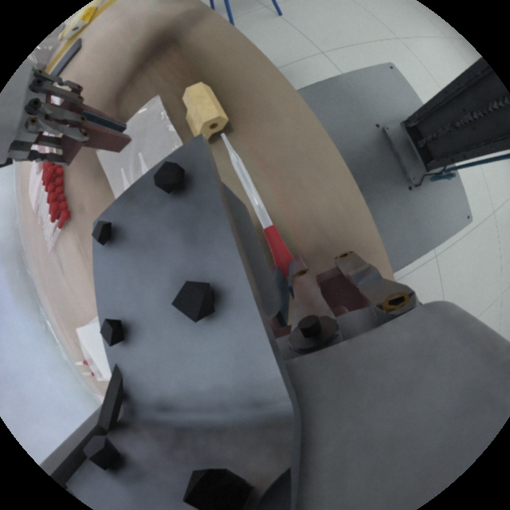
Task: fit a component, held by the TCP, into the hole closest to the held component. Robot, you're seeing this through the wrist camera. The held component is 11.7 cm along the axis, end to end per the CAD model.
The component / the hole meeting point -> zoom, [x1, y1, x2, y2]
[180, 90, 280, 190]
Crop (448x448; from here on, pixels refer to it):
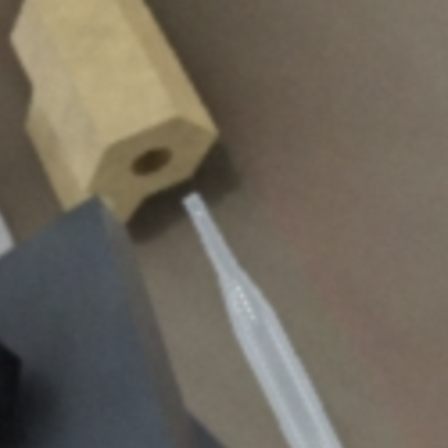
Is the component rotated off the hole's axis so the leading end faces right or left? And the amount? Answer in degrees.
0°
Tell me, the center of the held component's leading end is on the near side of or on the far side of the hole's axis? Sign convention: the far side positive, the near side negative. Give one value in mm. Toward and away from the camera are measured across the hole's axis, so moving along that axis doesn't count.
0.3
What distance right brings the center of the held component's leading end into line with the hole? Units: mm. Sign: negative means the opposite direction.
-3.1
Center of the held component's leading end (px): [191, 198]
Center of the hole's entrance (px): [151, 161]
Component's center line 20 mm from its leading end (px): [239, 293]
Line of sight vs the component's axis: 62°
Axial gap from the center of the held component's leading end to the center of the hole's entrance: 10.3 mm
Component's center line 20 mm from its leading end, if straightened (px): [239, 292]
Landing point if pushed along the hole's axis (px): [168, 154]
